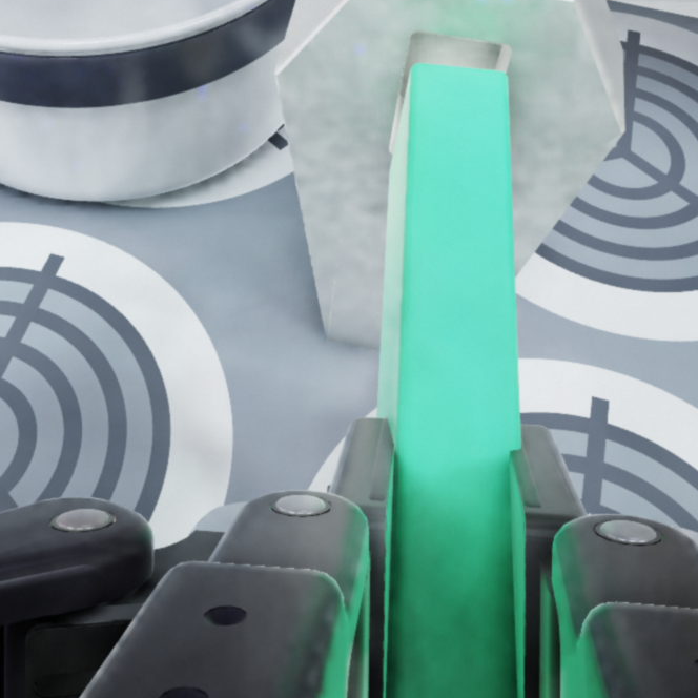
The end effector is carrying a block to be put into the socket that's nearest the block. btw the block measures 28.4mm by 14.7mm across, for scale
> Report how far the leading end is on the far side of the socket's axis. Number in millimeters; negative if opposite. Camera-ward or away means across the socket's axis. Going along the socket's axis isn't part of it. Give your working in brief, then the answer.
Leading end at (444, 122), socket at (446, 104)
Gap along the axis ≈ 4.1 mm
Pushed straight in, it lands at (447, 104)
Its miss has a component of 0.1 px closer to the camera
Scale that way ≈ 4.29 px/mm
Offset = 0.1 / 4.29 = 0.0 mm
Answer: 0.0
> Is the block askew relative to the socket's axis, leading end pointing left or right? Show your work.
Leading end at (444, 122)
50 mm back along its center line: (441, 415)
If it were straight, that would be at (407, 399)
The difference has a component of 36.3 px right
At about 7.73 px/mm, that's 36.3 / 7.73 = 4.7 mm
Its tail end leans asin(4.7 / 50) = 5° that way, so its leading end points left
Answer: left
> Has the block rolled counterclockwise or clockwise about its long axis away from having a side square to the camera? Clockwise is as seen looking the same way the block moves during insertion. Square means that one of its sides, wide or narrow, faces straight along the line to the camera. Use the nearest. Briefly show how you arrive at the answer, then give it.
Across its leading end, its midline runs from (399, 117) to (490, 126)
Square to the camera, that would run from (399, 122) to (491, 122)
So it's rolled about 9° clockwise
Answer: clockwise
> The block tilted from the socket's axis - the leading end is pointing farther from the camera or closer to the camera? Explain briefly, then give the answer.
Leading end at (444, 122)
50 mm back along its center line: (441, 415)
If it were straight, that would be at (407, 399)
The difference has a component of 12.9 px farther from the camera
At about 3.54 px/mm, that's 12.9 / 3.54 = 3.6 mm
Its tail end leans asin(3.6 / 50) = 4° that way, so its leading end points closer to the camera
Answer: closer
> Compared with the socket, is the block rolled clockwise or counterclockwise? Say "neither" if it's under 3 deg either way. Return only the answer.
neither
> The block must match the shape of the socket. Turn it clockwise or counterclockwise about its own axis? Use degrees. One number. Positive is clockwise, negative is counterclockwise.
-1
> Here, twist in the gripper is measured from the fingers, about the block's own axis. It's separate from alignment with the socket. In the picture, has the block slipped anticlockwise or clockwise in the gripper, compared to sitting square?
clockwise
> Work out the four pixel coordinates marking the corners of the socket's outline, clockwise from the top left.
(410, 28), (514, 45), (477, 169), (387, 154)
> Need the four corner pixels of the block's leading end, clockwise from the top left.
(411, 58), (509, 67), (473, 177), (388, 168)
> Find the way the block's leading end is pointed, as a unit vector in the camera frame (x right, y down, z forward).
[0.10, -0.81, 0.57]
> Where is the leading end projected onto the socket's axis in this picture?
(443, 122)
